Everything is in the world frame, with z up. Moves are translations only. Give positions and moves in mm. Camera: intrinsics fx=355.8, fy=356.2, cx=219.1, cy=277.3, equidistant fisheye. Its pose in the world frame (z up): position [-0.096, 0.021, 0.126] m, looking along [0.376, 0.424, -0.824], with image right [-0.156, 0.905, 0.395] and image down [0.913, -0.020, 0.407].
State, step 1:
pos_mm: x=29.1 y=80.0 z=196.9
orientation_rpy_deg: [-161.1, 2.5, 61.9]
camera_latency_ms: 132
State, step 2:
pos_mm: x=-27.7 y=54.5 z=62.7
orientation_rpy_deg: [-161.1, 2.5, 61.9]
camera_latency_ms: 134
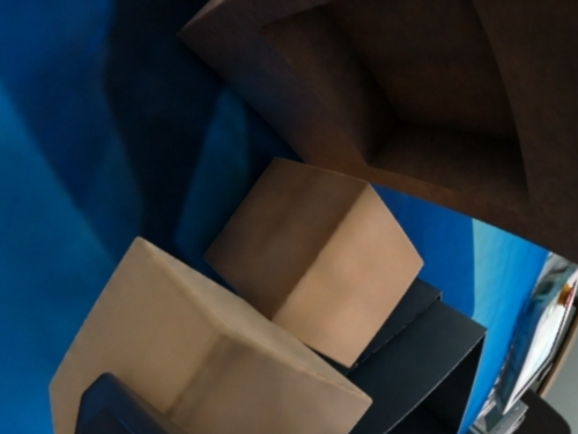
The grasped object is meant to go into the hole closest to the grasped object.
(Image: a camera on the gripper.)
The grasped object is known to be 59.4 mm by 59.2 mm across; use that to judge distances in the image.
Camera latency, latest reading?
134 ms
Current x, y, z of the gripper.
x=-27.7 y=54.5 z=62.7
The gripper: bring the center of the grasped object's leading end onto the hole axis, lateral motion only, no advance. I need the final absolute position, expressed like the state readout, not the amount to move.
x=-34.2 y=43.8 z=74.0
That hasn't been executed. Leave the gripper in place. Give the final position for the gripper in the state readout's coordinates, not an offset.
x=-27.7 y=54.5 z=62.7
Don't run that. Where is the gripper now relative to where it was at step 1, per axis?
x=-56.8 y=-25.5 z=-134.2
